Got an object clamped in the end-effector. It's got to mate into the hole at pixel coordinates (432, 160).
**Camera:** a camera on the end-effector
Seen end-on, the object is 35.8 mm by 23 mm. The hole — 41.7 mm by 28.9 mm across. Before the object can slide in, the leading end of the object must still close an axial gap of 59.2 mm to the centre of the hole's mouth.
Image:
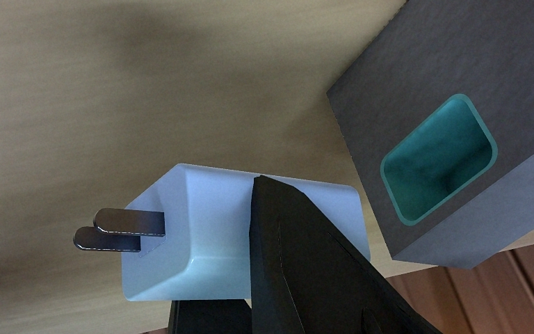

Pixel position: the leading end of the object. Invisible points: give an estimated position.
[319, 244]

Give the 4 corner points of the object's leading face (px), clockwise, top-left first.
[274, 222], [357, 180], [375, 272], [285, 301]

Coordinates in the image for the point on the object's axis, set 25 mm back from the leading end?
[239, 240]

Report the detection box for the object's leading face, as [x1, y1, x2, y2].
[274, 180, 375, 301]

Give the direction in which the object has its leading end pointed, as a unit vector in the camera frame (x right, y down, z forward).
[0.82, 0.12, 0.56]

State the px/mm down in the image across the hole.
2.8

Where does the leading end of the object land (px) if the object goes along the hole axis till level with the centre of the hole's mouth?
[458, 262]

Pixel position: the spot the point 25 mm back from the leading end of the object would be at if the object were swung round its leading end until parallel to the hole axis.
[239, 233]

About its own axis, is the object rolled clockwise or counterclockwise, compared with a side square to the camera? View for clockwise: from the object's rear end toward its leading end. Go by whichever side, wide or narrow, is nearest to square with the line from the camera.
Counterclockwise

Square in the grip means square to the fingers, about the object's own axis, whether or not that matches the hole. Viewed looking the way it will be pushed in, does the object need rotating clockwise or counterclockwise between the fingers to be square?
counterclockwise

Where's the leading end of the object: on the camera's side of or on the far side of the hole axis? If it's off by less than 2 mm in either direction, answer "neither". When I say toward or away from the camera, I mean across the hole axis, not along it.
Camera's side

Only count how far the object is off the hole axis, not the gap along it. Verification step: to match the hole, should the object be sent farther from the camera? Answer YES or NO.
YES

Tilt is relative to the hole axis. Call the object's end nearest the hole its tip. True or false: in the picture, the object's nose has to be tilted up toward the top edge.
False

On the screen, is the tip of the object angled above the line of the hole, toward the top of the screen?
Yes

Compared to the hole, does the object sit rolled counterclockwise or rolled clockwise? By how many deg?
15° clockwise

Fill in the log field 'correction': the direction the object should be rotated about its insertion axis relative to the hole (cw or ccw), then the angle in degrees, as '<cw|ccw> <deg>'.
ccw 15
